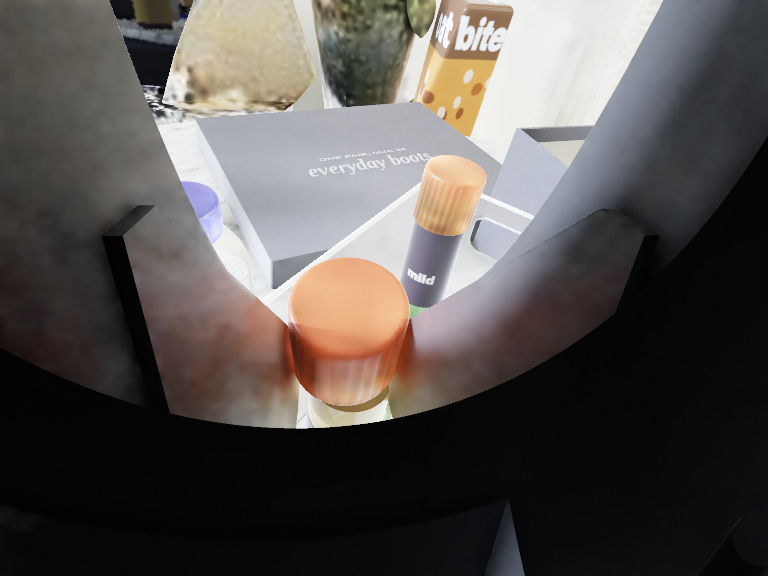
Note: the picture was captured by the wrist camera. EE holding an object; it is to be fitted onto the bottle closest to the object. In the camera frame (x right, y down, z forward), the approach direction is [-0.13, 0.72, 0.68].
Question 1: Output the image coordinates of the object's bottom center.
(345, 356)
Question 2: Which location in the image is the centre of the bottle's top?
(351, 375)
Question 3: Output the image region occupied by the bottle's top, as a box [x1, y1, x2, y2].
[310, 343, 392, 412]
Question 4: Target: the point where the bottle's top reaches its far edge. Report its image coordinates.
(355, 343)
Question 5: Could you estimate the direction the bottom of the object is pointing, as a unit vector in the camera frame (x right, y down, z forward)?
[-0.11, 0.59, 0.80]
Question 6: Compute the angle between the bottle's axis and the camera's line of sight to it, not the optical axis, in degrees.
36
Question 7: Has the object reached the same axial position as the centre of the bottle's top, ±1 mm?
no
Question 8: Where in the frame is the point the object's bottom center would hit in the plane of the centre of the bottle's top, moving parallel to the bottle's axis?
(341, 383)
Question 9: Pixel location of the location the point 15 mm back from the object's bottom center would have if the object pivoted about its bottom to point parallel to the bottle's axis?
(350, 310)
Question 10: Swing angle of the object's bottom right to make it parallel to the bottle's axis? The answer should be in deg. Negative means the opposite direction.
0
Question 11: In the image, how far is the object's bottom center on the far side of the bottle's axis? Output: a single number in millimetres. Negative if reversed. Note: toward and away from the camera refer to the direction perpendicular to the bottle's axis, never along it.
-2.6
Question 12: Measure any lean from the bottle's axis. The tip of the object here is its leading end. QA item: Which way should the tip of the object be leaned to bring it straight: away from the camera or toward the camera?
The tip should be leaned 10° toward the camera.
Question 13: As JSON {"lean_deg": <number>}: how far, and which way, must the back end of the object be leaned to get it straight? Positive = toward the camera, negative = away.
{"lean_deg": -10}
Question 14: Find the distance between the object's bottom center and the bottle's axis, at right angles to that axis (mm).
3.4
